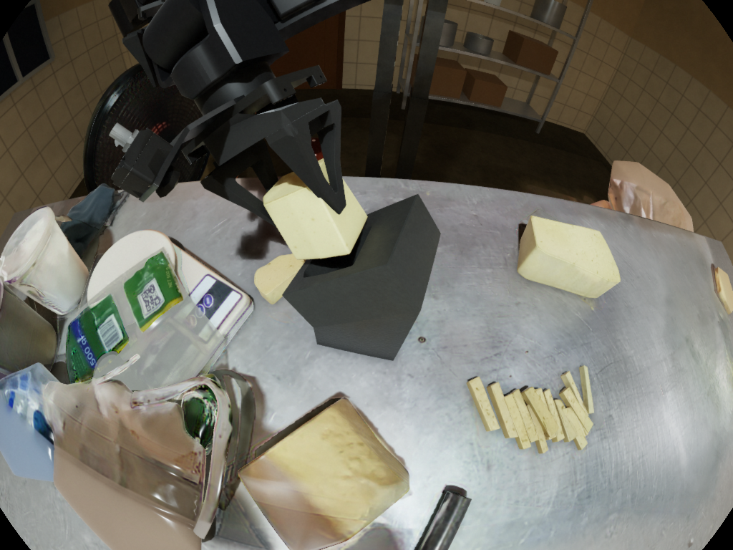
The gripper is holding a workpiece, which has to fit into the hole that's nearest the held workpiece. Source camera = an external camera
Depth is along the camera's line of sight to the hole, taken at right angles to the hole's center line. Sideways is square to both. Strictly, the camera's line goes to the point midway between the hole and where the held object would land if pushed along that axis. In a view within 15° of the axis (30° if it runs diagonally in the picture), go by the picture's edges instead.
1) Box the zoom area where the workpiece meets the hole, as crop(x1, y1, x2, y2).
crop(210, 150, 390, 330)
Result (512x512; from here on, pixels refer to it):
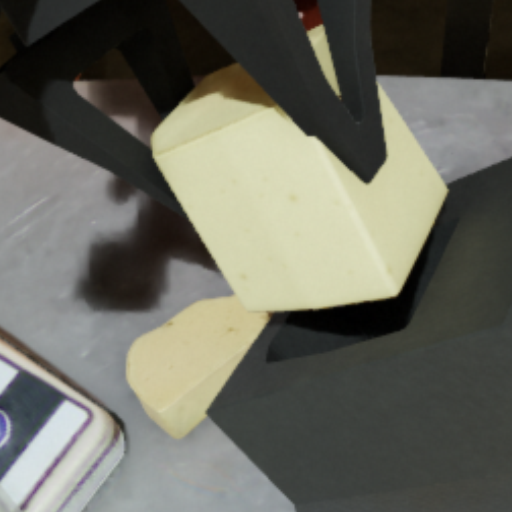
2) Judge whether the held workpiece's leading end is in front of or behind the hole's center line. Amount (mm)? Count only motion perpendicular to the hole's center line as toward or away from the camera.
behind, 7.4 mm
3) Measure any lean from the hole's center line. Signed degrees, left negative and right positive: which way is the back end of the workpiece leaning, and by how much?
+6°
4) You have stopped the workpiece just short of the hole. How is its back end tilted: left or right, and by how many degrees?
Right, 6°
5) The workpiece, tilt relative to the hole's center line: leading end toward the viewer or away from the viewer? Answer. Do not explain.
away
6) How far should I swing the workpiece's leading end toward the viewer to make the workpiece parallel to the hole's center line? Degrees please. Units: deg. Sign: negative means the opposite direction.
7
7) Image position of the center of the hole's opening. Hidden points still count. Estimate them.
(354,296)
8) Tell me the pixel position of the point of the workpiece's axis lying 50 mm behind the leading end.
(253,115)
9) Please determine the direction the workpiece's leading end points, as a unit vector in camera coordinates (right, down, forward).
[0.42, 0.72, 0.55]
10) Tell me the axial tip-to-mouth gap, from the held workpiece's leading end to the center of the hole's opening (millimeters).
9.5 mm
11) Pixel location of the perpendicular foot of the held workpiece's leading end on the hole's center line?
(335,272)
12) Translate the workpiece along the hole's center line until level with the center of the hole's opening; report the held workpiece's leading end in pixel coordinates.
(359,282)
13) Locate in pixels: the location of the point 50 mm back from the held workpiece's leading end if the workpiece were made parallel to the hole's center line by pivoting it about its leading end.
(235,123)
